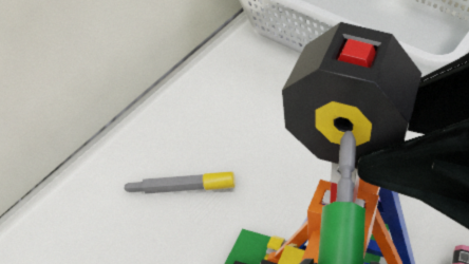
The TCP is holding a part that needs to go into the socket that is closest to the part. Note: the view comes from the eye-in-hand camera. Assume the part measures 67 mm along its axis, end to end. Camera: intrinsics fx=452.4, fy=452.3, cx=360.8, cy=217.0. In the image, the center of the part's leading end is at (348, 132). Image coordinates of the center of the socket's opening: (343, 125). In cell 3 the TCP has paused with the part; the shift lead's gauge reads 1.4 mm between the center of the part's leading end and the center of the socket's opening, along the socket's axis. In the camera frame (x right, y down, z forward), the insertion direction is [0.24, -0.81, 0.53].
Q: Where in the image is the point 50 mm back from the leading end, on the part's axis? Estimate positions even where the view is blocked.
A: (341, 255)
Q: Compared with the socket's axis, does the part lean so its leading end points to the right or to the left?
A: Left
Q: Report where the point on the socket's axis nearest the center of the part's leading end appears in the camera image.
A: (342, 127)
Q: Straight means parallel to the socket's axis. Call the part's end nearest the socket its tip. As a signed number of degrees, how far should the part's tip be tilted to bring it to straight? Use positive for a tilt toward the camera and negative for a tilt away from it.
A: -5.6°
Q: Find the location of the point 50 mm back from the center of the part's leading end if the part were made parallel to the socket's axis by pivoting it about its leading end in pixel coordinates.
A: (308, 241)
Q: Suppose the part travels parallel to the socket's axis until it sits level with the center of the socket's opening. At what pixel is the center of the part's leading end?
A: (349, 129)
